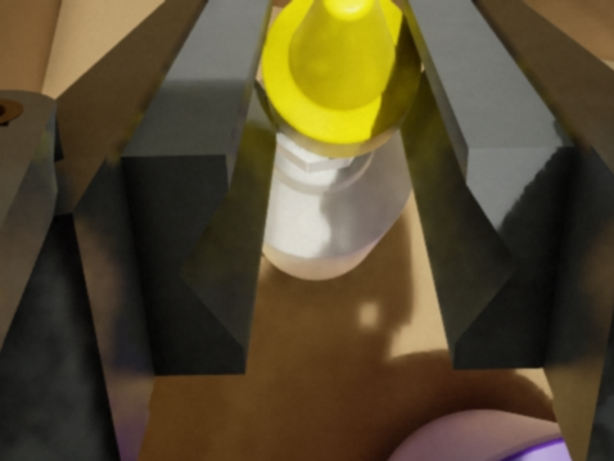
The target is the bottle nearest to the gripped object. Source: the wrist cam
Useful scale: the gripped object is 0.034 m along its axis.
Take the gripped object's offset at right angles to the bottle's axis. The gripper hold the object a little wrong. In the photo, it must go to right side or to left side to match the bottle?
Left side
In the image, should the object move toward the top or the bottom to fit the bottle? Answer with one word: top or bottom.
bottom
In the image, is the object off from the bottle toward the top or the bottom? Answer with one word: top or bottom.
top
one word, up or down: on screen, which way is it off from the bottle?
up
